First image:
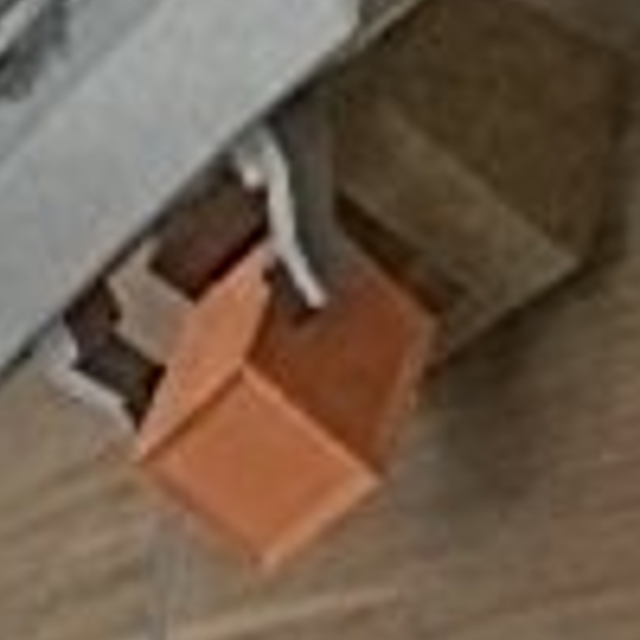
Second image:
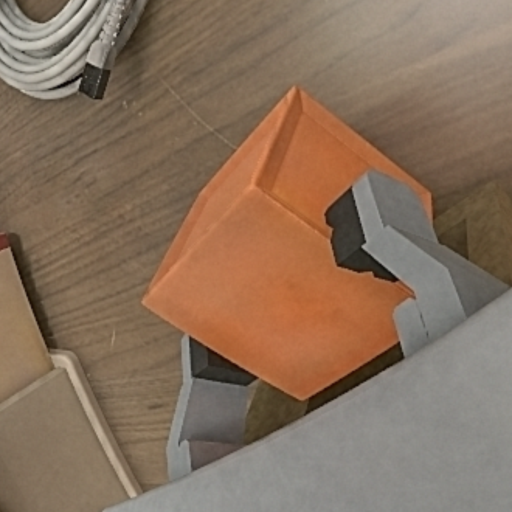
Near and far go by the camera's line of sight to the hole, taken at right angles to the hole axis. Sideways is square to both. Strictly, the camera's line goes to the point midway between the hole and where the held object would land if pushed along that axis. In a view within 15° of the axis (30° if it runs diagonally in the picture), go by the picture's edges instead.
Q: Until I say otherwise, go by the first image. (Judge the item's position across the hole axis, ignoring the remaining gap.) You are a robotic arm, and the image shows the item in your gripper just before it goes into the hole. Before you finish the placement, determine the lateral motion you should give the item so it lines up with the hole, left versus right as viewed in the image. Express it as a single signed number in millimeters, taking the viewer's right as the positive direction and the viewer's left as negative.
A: +2.4 mm
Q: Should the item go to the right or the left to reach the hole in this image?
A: The right
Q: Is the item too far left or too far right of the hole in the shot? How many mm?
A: Left, 2.4 mm
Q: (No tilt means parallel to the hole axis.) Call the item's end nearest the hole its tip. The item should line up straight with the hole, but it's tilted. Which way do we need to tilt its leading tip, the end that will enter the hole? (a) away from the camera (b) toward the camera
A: b
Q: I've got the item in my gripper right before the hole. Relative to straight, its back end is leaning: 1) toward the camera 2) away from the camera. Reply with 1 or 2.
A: 1
